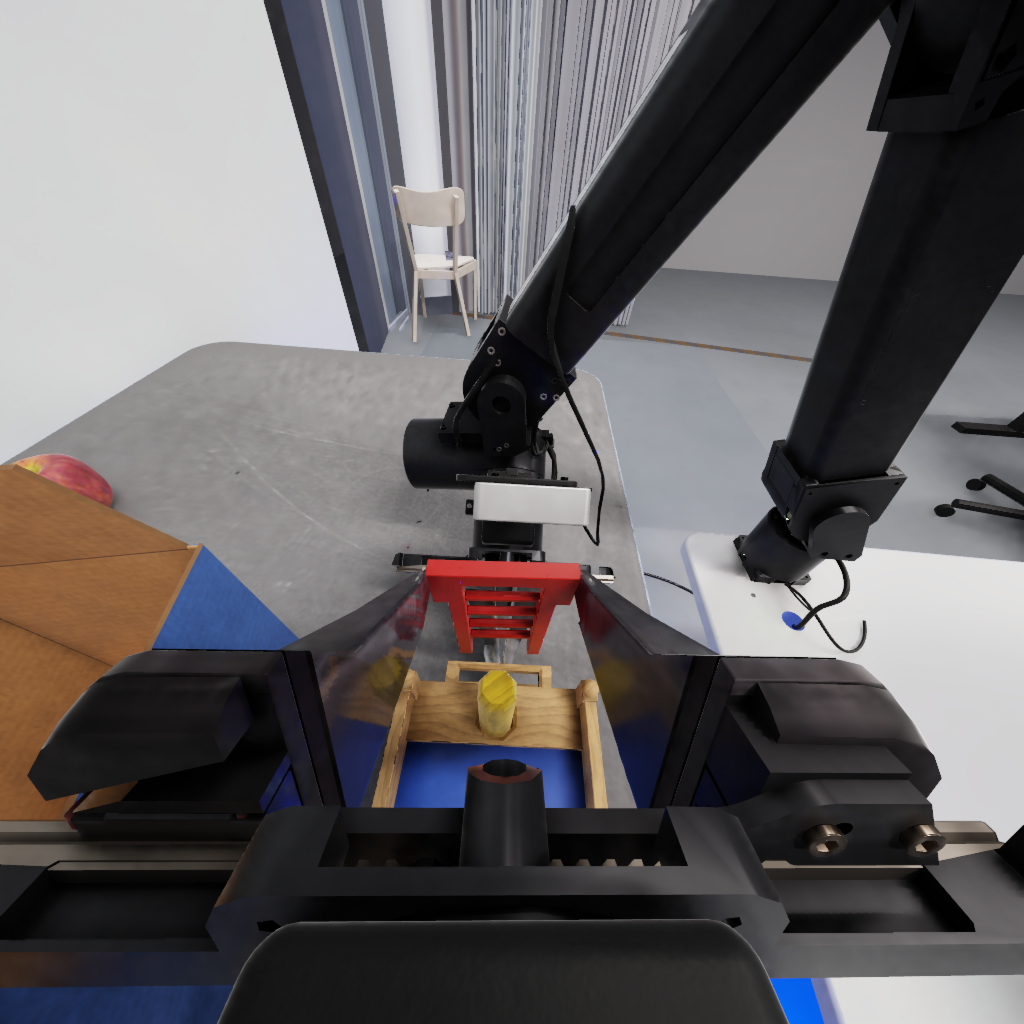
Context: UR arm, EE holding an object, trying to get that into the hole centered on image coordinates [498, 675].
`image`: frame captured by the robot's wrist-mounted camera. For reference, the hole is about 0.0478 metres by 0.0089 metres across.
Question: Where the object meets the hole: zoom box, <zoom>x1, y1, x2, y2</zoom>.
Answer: <zoom>360, 500, 610, 750</zoom>
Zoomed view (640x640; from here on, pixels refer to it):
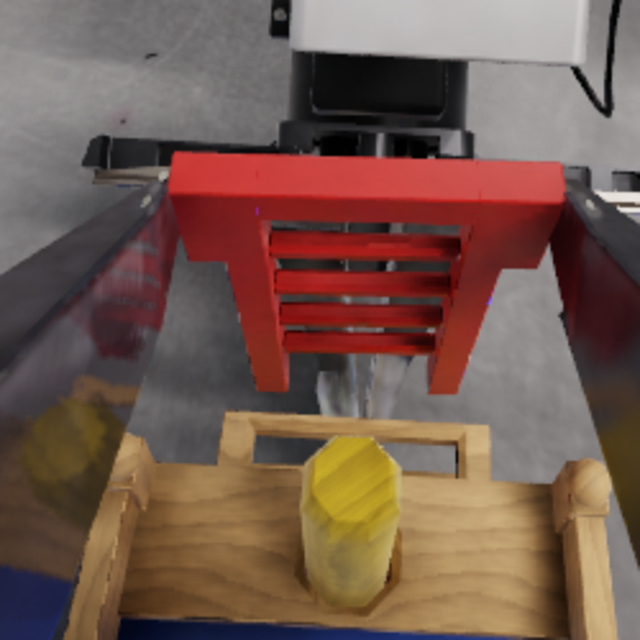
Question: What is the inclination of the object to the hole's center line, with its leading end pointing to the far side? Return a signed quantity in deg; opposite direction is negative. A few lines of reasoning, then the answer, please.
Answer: If it were straight, the object would be seen about 20° from end-on
It's seen about 16° from end-on
Its top leans 20 - 16 = 4° to the near side, so its leading end points to the far side
Answer: 4
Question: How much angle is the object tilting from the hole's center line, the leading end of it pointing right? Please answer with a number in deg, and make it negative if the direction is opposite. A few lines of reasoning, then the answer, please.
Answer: Leading end at [357, 384]
50 mm back along its center line: [361, 305]
If it were straight, that would be at [363, 287]
The difference has a component of 0.4 px left
At about 5.17 px/mm, that's 0.4 / 5.17 = 0.1 mm
Its top leans asin(0.1 / 50) = 0° that way
Answer: 0
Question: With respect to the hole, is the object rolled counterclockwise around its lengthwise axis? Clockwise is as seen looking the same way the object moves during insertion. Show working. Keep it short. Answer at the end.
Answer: Across its leading end, its midline runs from [264, 382] to [449, 385]
Matched to the hole, that would run from [264, 379] to [449, 389]
So it's rolled about 2° counterclockwise
Answer: yes
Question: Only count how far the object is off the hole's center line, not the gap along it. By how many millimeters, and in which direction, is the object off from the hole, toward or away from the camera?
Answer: 13.7 mm away from the camera
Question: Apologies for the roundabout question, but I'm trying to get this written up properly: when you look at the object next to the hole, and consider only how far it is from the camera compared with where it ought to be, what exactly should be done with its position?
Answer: Move it closer to the camera
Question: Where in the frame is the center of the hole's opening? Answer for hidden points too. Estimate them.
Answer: [355, 449]
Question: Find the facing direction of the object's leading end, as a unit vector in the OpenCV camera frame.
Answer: [-0.04, 0.61, 0.79]
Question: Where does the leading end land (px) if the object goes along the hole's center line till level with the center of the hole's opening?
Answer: [357, 388]
